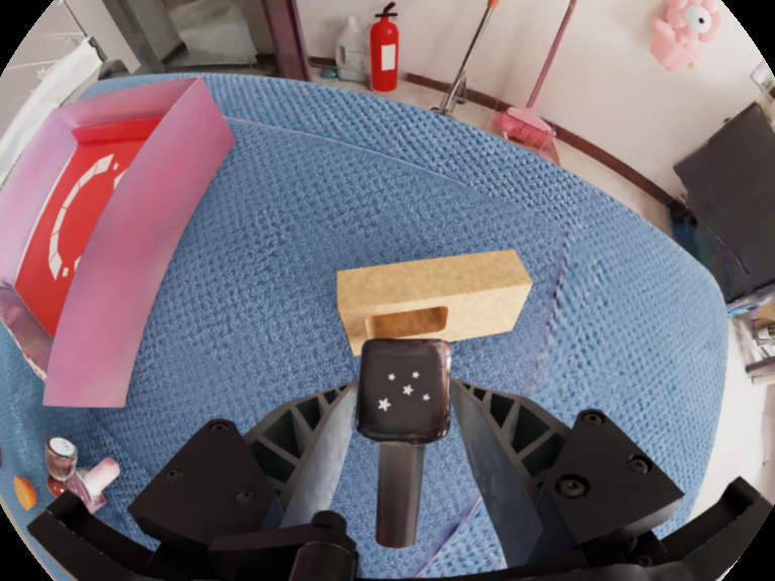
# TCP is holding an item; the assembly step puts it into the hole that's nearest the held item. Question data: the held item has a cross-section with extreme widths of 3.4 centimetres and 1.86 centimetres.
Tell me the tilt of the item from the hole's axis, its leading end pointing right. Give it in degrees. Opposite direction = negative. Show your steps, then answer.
Leading end at (407, 344)
50 mm back along its center line: (400, 473)
If it were straight, that would be at (431, 472)
The difference has a component of 32.5 px left
At about 2.9 px/mm, that's 32.5 / 2.9 = 11.2 mm
Its tail end leans asin(11.2 / 50) = 13° that way, so its leading end points right
Answer: 13

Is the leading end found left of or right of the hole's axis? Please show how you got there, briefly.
Leading end at (407, 344), hole at (407, 324)
Gap along the axis ≈ 12.4 mm
Pushed straight in, it lands at (403, 319)
Its miss has a component of 3.4 px left
Scale that way ≈ 2.36 px/mm
Offset = 3.4 / 2.36 = 1.4 mm
Answer: left

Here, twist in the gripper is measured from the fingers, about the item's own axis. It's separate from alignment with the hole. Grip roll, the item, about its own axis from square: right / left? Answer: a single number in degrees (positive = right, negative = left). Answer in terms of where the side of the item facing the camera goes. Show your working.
Across its leading end, its midline runs from (367, 344) to (449, 344)
Square in the fingers, that would run from (366, 342) to (449, 346)
So it's rolled about 8° left
Answer: -8

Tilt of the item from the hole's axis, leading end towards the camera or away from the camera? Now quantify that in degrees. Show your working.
If it were straight, the item would be seen about 61° from end-on
It's seen about 74° from end-on
Its tail end leans 74 - 61 = 13° away from the camera, so its leading end points towards the camera
Answer: towards, 13°

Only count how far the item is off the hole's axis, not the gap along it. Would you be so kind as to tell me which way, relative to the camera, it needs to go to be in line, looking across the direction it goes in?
Away from the camera

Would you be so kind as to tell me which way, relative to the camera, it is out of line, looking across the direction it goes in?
Toward the camera

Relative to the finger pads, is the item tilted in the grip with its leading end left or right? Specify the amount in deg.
right, 4°

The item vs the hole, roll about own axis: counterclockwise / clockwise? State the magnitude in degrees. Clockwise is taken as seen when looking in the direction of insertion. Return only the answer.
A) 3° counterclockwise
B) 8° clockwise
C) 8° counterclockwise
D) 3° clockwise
C
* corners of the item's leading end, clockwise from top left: (361, 337), (449, 337), (449, 350), (372, 350)
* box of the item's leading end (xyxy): [361, 337, 449, 350]
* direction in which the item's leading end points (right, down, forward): [0.06, -0.90, 0.43]
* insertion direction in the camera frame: [-0.13, -0.75, 0.64]
